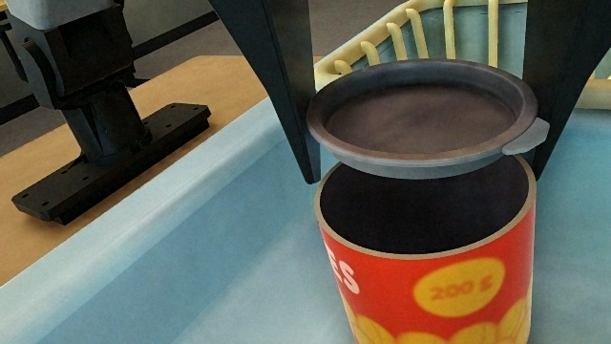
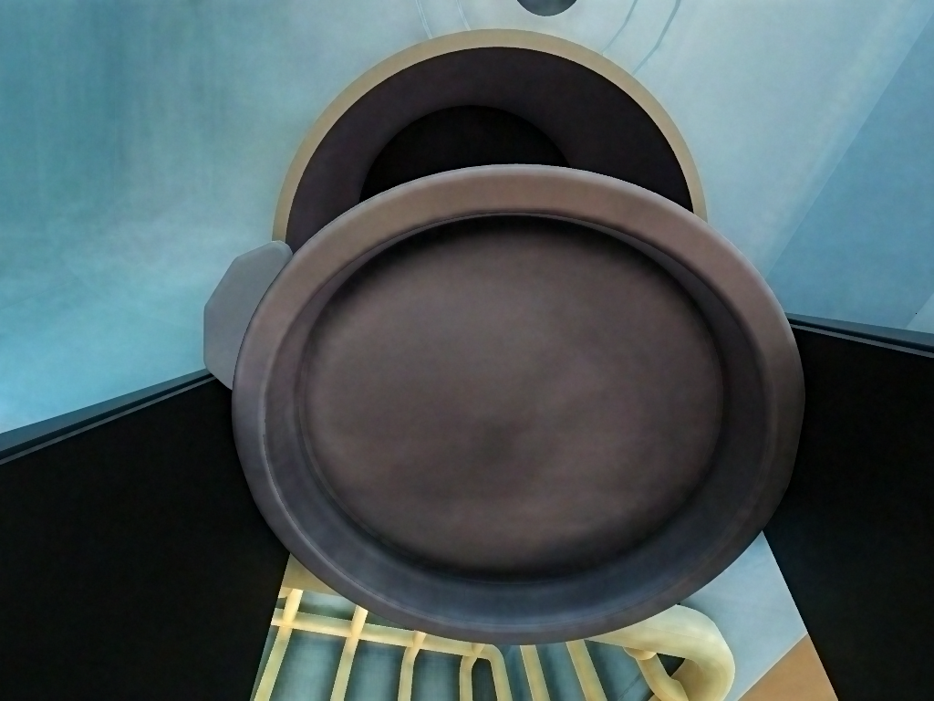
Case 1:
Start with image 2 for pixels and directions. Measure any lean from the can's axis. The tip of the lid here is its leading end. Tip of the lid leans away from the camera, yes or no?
Yes

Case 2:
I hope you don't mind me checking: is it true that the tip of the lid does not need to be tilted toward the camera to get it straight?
No

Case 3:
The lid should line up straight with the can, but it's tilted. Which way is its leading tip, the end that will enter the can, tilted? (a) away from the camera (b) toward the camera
a

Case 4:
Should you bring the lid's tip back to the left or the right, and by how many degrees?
The left, 5°

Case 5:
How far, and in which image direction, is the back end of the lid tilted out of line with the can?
5° to the left

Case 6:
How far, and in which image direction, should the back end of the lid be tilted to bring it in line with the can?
5° to the right

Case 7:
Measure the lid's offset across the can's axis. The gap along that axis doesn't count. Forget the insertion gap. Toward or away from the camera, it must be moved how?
Toward the camera

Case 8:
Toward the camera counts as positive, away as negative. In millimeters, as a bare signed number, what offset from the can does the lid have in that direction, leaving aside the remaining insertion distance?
-15.7
